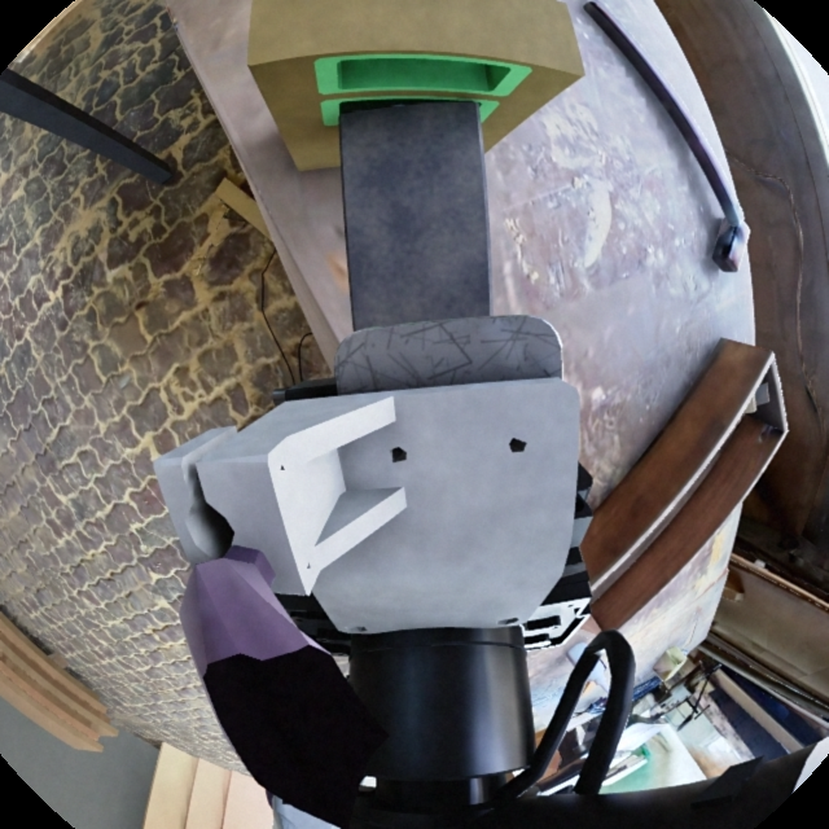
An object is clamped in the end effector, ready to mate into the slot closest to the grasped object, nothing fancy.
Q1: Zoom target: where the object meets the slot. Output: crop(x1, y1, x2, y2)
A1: crop(200, 60, 560, 420)
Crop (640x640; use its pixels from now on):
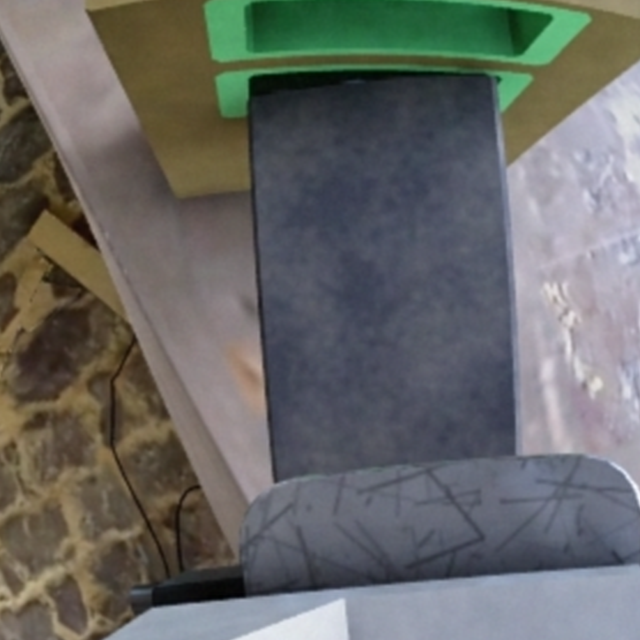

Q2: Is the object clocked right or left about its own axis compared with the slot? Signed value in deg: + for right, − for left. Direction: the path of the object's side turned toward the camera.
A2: -14

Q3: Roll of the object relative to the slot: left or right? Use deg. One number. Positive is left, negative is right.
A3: 14
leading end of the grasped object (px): x=372, y=92
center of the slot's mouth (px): x=372, y=88
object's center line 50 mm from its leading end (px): x=386, y=277
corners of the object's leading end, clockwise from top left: x=244, y=93, x=496, y=70, x=490, y=103, x=265, y=122
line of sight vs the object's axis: 64 degrees
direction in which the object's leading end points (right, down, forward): [-0.06, -0.93, -0.36]
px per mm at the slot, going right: 4.2
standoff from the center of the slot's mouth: 1.2 mm
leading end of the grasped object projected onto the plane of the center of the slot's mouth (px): x=372, y=88
